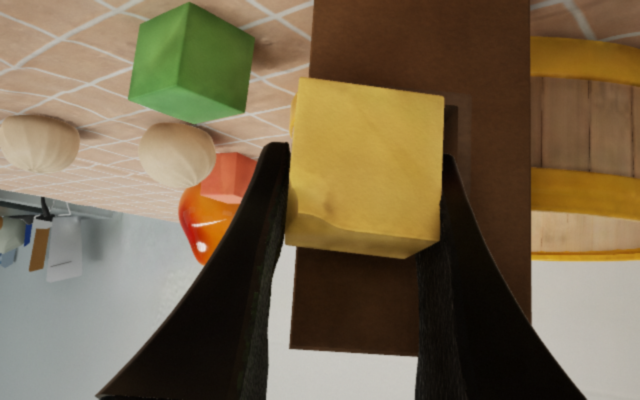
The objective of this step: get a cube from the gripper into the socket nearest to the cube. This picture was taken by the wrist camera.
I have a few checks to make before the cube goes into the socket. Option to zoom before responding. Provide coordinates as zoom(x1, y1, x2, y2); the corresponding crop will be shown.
zoom(140, 0, 490, 350)
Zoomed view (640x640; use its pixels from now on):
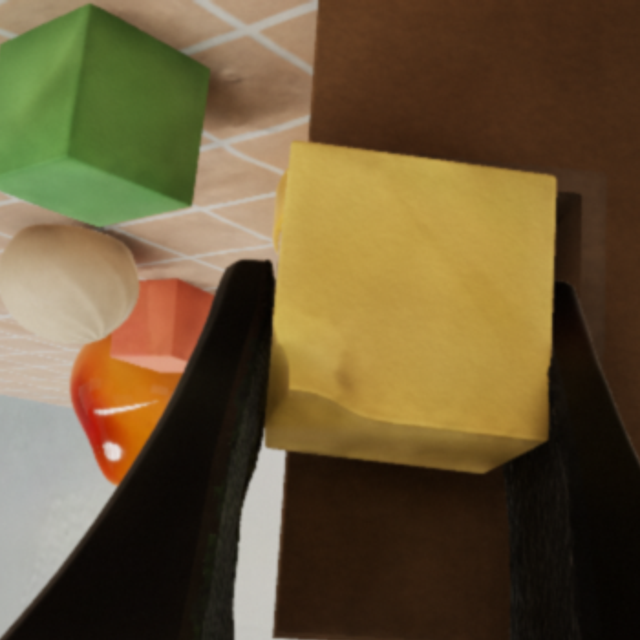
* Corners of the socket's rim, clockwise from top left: (365, 173), (582, 189), (577, 410), (351, 394)
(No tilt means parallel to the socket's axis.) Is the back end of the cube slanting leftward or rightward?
It slants rightward.
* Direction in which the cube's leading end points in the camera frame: [-0.08, 0.23, 0.97]
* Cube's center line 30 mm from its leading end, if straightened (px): (406, 309)
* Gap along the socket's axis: 5 mm
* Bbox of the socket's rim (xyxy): [351, 173, 582, 410]
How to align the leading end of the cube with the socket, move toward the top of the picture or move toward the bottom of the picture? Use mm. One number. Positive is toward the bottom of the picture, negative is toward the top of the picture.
-11
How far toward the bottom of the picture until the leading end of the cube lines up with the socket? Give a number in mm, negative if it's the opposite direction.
-11
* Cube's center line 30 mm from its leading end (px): (415, 295)
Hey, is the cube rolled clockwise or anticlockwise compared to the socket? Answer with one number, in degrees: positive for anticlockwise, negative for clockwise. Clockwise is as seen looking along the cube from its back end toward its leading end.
-1
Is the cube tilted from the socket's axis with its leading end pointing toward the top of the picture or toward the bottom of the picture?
Down
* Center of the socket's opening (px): (469, 289)
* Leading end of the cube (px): (383, 353)
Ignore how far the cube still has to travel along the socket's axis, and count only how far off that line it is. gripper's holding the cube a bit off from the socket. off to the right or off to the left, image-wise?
to the left
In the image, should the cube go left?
No
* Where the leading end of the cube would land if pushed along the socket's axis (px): (380, 358)
